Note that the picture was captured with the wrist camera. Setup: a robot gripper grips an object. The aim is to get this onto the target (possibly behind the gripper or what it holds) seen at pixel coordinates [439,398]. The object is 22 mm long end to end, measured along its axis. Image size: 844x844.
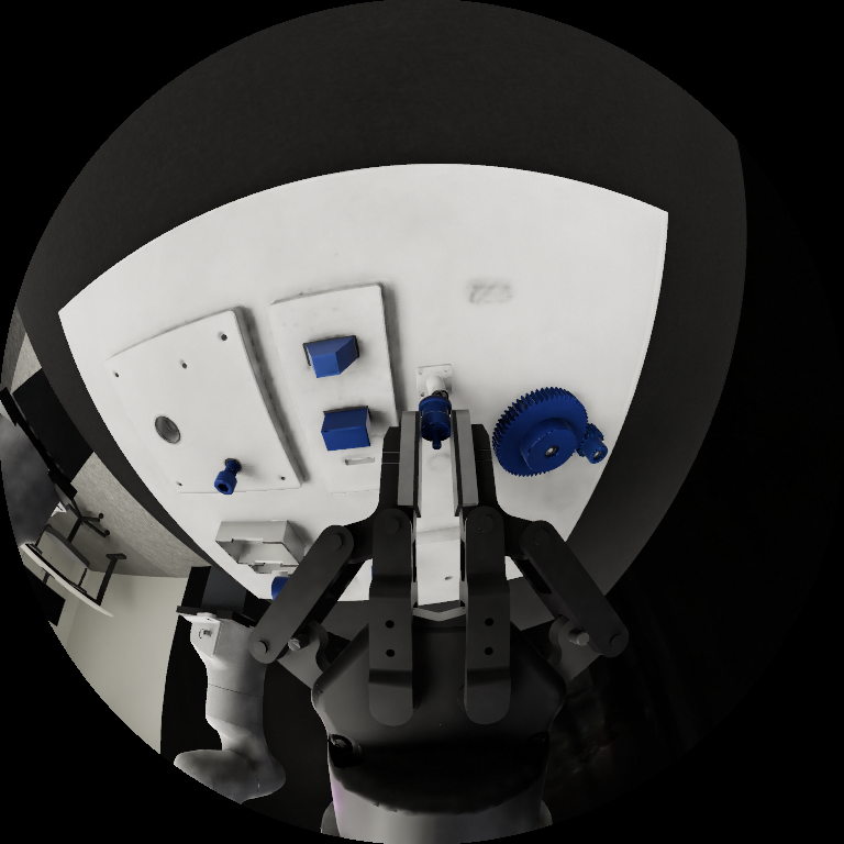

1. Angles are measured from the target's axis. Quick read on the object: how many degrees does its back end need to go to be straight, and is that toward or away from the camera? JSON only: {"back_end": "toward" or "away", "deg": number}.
{"back_end": "toward", "deg": 13.3}

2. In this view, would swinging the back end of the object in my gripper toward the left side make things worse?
Yes

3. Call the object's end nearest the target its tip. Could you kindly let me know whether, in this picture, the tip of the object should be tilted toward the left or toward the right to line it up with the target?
The tip should be tilted toward the left.

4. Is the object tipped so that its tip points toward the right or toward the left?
Its tip points toward the right.

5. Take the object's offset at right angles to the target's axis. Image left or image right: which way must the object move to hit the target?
Image right

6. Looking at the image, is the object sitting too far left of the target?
Yes

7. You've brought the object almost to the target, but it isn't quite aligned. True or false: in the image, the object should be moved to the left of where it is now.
False
